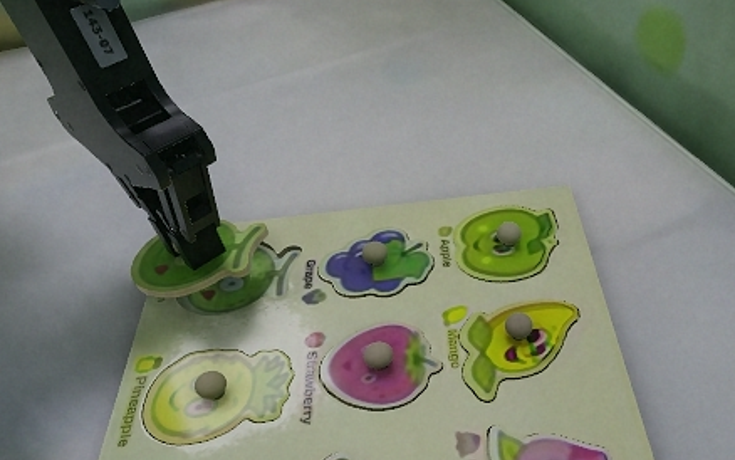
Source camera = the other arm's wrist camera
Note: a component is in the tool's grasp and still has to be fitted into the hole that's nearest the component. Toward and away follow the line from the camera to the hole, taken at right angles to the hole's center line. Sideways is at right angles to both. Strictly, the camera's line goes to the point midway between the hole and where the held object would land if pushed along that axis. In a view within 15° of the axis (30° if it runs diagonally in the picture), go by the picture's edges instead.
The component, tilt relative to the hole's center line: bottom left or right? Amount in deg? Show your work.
Bottom at (204,256)
10 mm back along its center line: (195,239)
If it were straight, that would be at (195,240)
The difference has a component of 0.2 px left
At about 2.29 px/mm, that's 0.2 / 2.29 = 0.1 mm
Its top leans asin(0.1 / 10) = 1° that way, so its bottom points right
So: Right, 1 degree
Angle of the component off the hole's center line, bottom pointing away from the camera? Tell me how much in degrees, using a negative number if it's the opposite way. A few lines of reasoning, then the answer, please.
If it were straight, the component would be seen about 52° from end-on
It's seen about 57° from end-on
Its top leans 57 - 52 = 5° farther from the camera, so its bottom points closer to the camera
So: -5
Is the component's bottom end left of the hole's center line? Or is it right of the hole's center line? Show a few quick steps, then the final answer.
Bottom at (204,256), hole at (240,272)
Gap along the axis ≈ 19.9 mm
Pushed straight in, it lands at (219,284)
Its miss has a component of 24.3 px left
Scale that way ≈ 2.1 px/mm
Offset = 24.3 / 2.1 = 11.6 mm
So: Left
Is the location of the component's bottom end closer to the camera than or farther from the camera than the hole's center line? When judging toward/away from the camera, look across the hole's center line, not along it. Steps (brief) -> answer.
Bottom at (204,256), hole at (240,272)
Gap along the axis ≈ 19.9 mm
Pushed straight in, it lands at (219,284)
Its miss has a component of 3.5 px closer to the camera
Scale that way ≈ 1.31 px/mm
Offset = 3.5 / 1.31 = 2.7 mm
So: Closer
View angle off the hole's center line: 50 degrees
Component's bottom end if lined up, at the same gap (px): (226,243)
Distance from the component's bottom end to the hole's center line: 11.9 mm
